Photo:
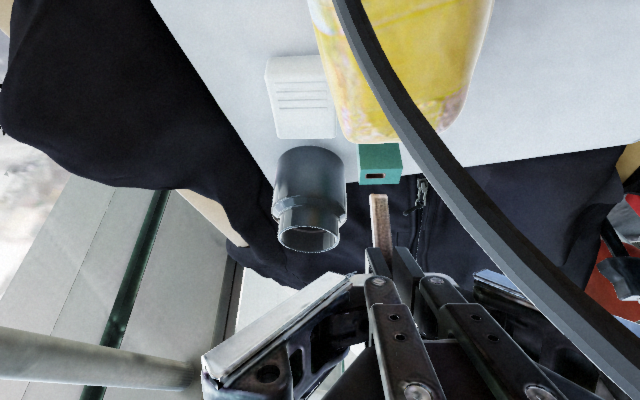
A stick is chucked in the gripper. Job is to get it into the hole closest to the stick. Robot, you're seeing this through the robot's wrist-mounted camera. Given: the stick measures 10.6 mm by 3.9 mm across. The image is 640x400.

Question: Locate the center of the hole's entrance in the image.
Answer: (375, 176)

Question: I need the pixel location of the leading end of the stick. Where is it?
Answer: (378, 194)

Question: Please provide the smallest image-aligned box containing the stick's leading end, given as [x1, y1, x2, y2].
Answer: [368, 193, 387, 196]

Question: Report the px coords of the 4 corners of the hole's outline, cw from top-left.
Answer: (366, 173), (384, 173), (383, 178), (365, 178)

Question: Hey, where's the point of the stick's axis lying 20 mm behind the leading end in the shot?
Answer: (380, 226)

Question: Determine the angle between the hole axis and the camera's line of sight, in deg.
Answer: 53

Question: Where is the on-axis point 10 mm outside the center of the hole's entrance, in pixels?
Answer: (376, 188)

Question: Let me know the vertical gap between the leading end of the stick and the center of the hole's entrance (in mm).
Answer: 15.9

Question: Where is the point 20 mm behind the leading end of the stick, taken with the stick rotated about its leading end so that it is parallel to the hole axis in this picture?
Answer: (381, 223)

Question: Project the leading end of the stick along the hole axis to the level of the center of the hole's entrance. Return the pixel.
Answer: (375, 174)

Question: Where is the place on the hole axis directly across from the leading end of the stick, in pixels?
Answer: (377, 196)

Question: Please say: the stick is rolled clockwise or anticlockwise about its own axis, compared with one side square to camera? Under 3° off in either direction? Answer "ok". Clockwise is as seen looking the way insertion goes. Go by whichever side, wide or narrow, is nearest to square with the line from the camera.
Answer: clockwise

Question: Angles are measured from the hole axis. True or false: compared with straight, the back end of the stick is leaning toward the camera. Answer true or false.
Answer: false

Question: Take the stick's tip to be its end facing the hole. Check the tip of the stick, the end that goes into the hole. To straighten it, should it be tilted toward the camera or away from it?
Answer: Away from it

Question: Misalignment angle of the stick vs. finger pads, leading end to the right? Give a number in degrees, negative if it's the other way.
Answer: 0

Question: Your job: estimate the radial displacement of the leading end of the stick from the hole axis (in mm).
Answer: 1.9
